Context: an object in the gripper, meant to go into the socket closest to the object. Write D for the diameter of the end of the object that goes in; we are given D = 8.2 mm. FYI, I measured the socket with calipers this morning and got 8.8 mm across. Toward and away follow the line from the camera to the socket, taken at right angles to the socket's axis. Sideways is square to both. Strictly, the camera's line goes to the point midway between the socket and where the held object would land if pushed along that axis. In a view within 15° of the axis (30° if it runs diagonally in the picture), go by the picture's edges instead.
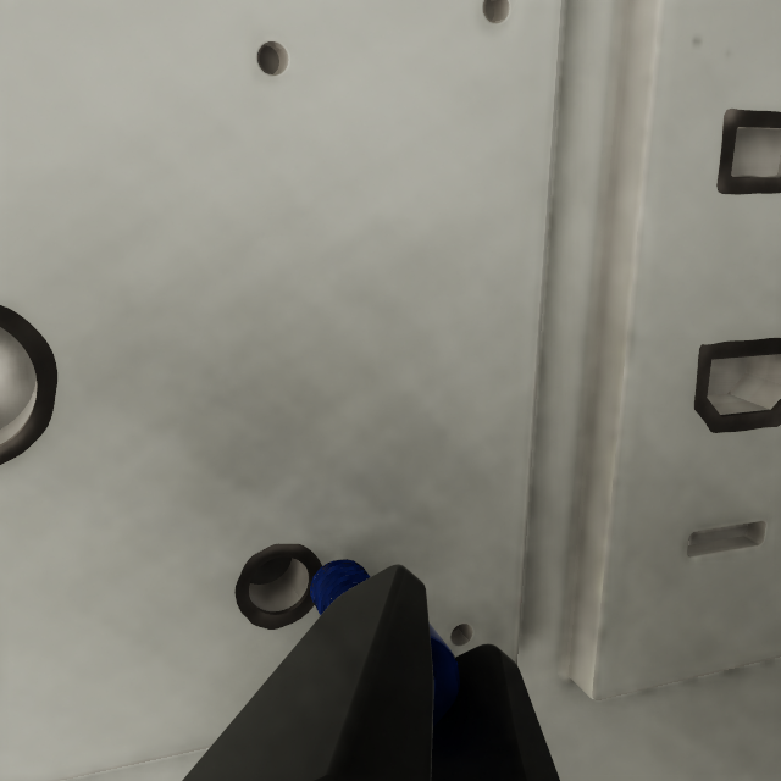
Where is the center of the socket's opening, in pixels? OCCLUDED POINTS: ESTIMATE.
(280,586)

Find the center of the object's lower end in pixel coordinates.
(339,585)

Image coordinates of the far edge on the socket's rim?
(294,608)

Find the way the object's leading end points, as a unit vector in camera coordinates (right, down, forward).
[-0.31, -0.19, 0.93]

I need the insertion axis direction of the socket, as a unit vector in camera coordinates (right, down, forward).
[-0.37, -0.26, 0.89]

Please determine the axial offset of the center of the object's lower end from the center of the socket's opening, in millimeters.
5.4

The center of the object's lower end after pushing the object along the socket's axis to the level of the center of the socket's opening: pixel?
(327,568)

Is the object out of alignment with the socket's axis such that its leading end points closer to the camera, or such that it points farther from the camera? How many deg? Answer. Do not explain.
5.5° farther

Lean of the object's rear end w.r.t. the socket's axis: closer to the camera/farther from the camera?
Closer

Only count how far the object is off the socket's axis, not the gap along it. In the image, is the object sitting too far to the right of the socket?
Yes
